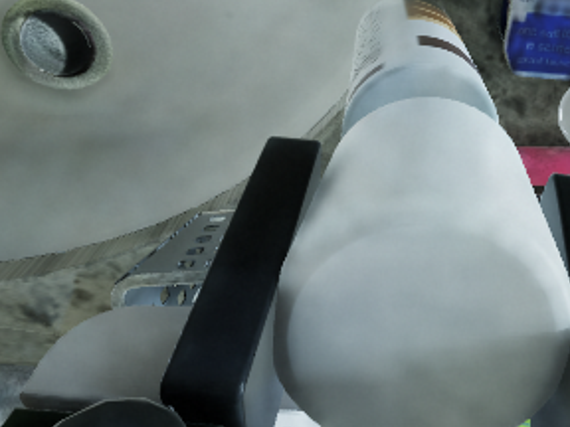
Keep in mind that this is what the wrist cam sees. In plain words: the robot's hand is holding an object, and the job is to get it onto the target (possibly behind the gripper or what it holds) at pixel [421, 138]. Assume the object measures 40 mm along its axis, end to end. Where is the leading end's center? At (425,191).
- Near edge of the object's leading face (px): (412,95)
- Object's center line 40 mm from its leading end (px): (422,346)
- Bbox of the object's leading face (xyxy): [325, 96, 524, 277]
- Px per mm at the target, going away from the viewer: 4.1
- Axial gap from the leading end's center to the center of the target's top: 26.4 mm
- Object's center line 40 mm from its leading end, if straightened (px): (451,377)
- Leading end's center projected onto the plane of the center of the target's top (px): (417,129)
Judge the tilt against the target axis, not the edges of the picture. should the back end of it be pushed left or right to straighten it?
right
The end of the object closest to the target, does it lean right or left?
It leans right.
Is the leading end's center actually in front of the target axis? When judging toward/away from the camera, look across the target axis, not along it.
Yes
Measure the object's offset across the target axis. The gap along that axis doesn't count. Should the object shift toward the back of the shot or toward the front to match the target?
Toward the back
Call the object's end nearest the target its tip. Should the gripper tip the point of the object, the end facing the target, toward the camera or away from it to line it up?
Toward the camera
